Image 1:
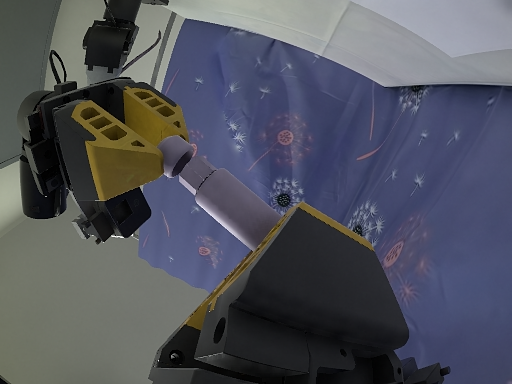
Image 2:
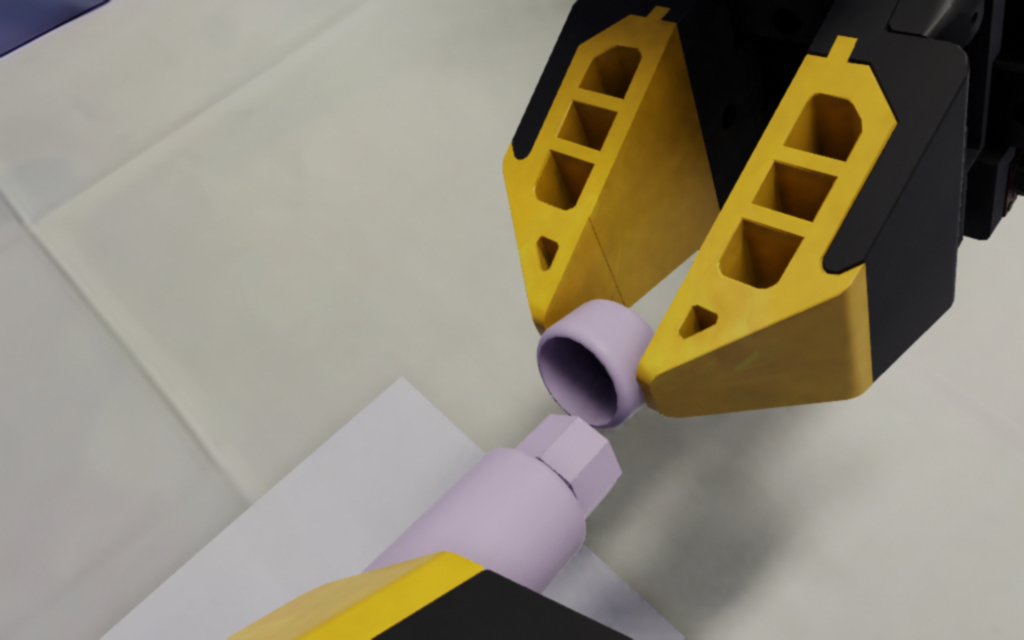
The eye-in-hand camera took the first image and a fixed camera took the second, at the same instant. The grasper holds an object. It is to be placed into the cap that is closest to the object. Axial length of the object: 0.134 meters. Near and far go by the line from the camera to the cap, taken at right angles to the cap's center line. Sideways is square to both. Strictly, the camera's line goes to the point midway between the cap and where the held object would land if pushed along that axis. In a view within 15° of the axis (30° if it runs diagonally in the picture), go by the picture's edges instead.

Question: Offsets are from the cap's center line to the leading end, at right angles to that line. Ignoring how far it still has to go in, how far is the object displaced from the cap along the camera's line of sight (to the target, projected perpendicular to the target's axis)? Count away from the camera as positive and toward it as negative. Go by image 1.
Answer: -10.0 mm
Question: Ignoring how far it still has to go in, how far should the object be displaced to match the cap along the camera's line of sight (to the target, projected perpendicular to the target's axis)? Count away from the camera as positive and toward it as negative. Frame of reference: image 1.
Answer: +10.0 mm
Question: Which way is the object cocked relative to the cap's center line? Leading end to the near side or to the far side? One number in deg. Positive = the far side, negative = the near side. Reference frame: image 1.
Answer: 5
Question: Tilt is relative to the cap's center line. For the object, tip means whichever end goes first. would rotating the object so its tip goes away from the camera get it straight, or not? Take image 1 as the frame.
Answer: no
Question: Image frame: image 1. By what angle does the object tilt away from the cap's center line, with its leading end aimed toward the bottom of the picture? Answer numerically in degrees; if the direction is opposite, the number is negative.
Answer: -4
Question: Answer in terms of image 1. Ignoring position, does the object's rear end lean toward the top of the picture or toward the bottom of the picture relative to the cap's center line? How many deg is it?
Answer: 4° down
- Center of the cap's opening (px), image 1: (182, 163)
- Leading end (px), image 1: (190, 168)
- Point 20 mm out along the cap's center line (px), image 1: (211, 185)
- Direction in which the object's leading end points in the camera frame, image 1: [-0.77, -0.64, 0.06]
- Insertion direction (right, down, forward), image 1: [-0.80, -0.60, -0.03]
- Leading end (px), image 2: (580, 452)
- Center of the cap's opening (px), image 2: (577, 381)
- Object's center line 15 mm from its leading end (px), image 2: (527, 508)
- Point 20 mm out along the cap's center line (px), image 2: (498, 442)
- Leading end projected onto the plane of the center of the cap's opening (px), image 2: (609, 428)
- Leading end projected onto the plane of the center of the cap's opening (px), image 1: (178, 159)
